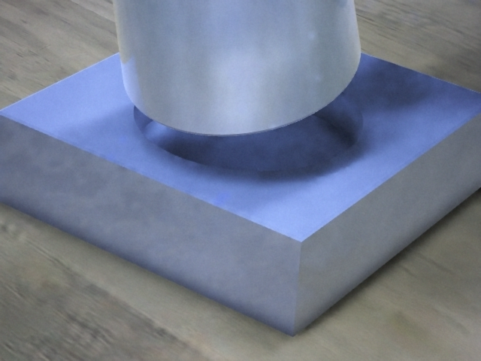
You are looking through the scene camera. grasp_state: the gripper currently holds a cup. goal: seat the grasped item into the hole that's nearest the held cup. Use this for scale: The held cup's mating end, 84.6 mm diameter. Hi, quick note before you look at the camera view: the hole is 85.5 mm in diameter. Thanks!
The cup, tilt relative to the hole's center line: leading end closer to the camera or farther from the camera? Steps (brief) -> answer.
If it were straight, the cup would be seen about 65° from end-on
It's seen about 54° from end-on
Its upper end leans 65 - 54 = 11° closer to the camera, so its leading end points farther from the camera
So: Farther
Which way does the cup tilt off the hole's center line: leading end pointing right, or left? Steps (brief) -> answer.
Leading end at [241, 62]
20 mm back along its center line: [234, 15]
If it were straight, that would be at [244, 10]
The difference has a component of 9.5 px left
At about 2.9 px/mm, that's 9.5 / 2.9 = 3.3 mm
Its upper end leans asin(3.3 / 20) = 9° that way, so its leading end points right
So: Right
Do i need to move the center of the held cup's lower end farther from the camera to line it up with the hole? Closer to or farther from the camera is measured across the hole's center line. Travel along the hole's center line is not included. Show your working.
Leading end at [241, 62], hole at [248, 114]
Gap along the axis ≈ 28.1 mm
Pushed straight in, it lands at [237, 133]
Its miss has a component of 19.5 px closer to the camera
Scale that way ≈ 1.27 px/mm
Offset = 19.5 / 1.27 = 15.4 mm
So: Yes
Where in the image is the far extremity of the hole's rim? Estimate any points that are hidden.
[251, 64]
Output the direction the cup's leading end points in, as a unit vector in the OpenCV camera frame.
[0.12, 0.76, 0.64]
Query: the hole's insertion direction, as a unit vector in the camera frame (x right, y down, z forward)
[-0.06, 0.87, 0.50]
